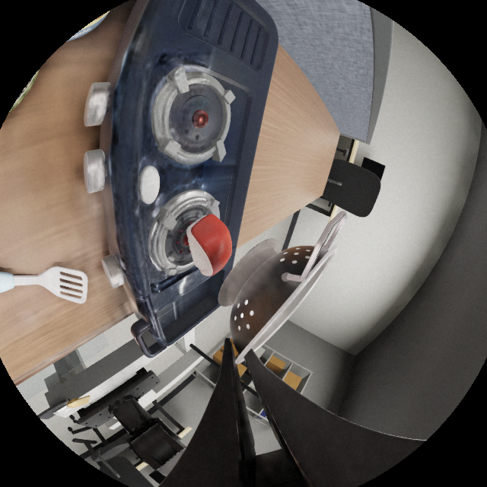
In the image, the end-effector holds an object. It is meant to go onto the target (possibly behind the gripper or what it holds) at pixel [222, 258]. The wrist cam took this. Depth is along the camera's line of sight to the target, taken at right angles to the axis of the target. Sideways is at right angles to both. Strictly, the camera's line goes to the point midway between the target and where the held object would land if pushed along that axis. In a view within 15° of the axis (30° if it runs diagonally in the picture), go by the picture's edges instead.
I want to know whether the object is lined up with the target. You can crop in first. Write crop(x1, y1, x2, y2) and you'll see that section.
crop(170, 180, 340, 350)
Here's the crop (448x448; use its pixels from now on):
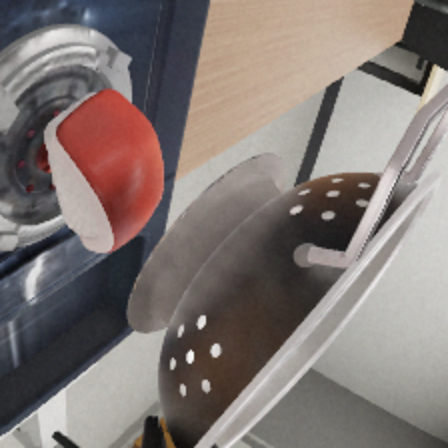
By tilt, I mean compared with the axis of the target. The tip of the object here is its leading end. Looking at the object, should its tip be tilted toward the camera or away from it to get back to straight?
toward
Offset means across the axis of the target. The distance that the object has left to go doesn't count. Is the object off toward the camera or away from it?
toward
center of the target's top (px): (138, 206)
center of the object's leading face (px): (212, 247)
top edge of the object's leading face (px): (282, 160)
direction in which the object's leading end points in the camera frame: [-0.70, -0.55, 0.46]
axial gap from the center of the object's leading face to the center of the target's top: 29.6 mm
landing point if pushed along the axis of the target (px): (129, 197)
